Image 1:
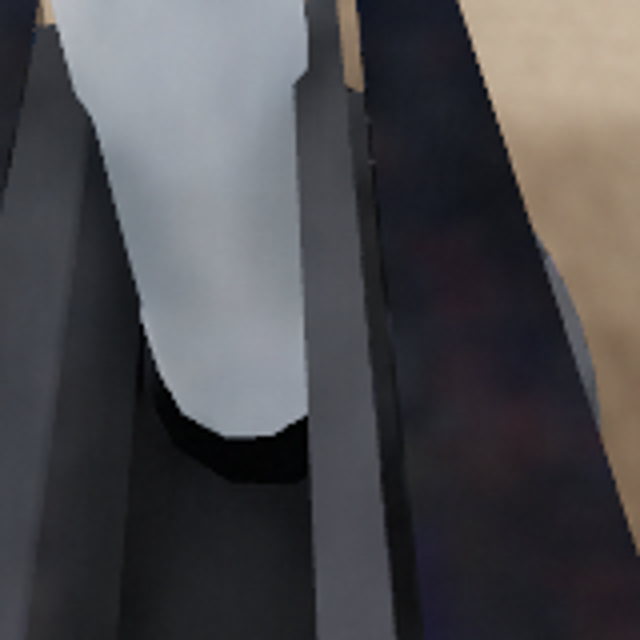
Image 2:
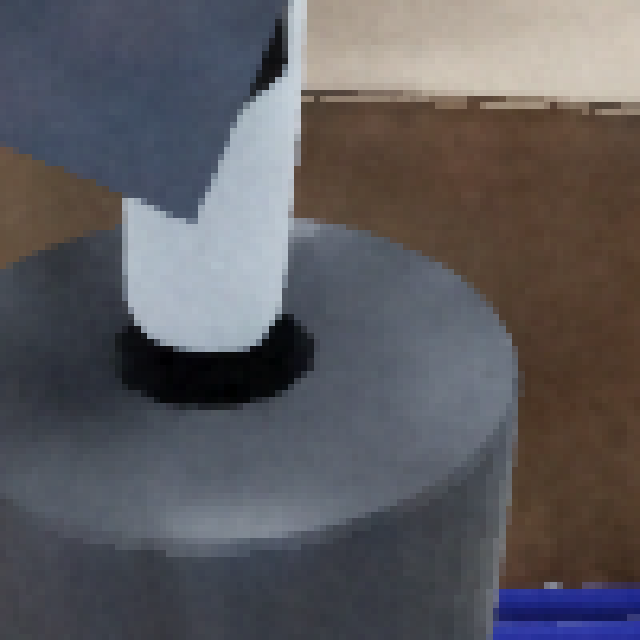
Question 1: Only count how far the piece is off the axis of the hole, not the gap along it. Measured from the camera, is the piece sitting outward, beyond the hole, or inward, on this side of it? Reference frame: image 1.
Inward

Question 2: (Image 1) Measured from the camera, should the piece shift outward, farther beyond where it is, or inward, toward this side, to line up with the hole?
Outward

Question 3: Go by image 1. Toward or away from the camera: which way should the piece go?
Away from the camera

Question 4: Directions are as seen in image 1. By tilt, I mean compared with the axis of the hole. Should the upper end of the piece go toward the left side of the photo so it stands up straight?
No

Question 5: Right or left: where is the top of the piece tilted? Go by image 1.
left
